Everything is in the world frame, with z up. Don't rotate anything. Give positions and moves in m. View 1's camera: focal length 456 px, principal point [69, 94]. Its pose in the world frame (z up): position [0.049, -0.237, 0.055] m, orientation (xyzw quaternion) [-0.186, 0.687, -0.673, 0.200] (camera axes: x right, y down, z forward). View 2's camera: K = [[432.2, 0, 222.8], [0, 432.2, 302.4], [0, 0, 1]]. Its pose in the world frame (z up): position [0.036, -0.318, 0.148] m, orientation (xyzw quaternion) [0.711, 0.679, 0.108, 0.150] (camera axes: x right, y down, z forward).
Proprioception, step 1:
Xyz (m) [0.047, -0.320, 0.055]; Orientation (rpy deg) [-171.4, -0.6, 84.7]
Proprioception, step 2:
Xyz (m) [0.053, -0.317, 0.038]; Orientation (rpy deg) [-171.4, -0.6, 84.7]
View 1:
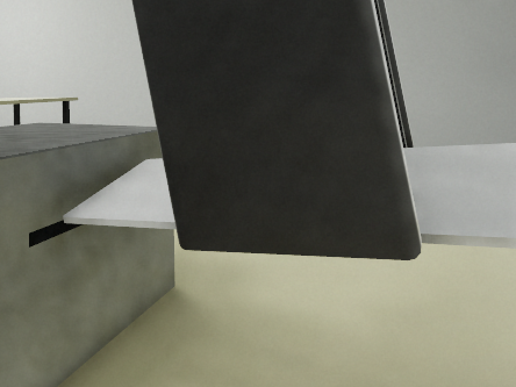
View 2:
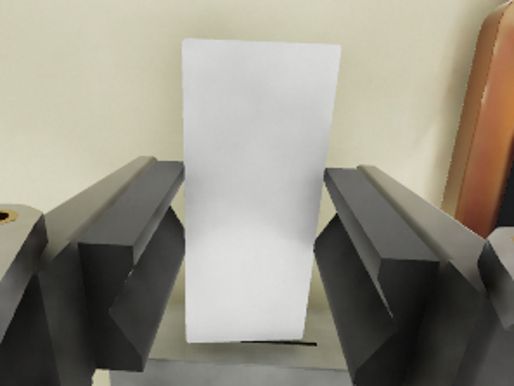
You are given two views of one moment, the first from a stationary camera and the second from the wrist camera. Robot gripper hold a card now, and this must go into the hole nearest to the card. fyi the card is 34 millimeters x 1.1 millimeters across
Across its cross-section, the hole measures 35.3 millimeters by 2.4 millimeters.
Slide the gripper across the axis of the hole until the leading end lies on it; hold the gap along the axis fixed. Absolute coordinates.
[0.053, -0.313, 0.032]

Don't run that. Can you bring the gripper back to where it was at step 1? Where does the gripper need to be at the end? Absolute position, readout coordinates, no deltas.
[0.047, -0.320, 0.055]

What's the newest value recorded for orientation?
[-171.4, -0.6, 84.7]
